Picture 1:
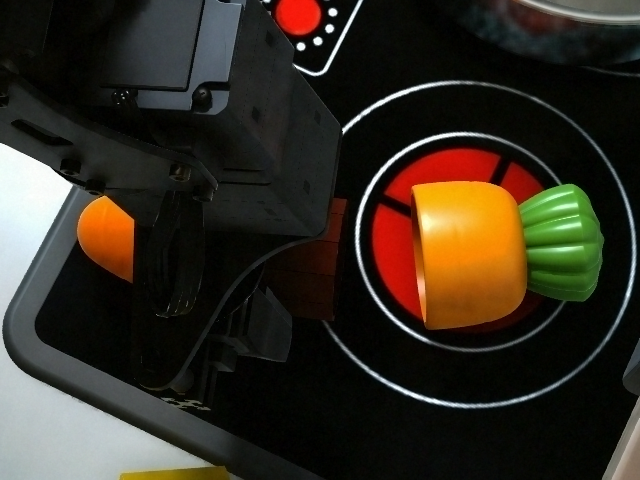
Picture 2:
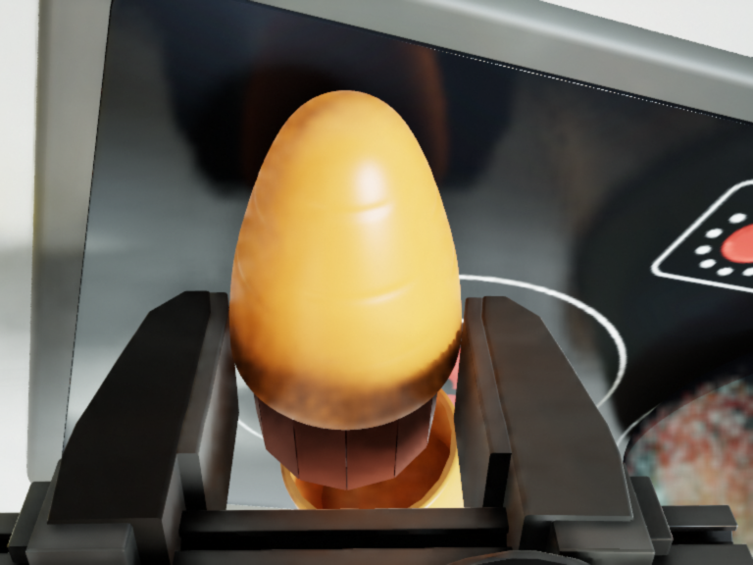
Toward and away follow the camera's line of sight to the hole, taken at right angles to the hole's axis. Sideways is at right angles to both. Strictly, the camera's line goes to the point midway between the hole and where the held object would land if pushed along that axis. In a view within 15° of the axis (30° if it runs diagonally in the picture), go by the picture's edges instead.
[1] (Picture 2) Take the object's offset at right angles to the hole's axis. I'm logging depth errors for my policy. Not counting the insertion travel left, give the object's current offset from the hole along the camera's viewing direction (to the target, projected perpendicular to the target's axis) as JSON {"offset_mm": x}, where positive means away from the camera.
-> {"offset_mm": -3.8}
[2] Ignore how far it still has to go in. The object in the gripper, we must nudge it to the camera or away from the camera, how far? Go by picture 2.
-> Away from the camera, 3.8 mm.
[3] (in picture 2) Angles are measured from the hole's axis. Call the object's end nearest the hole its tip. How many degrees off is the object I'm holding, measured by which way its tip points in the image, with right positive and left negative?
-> -13°
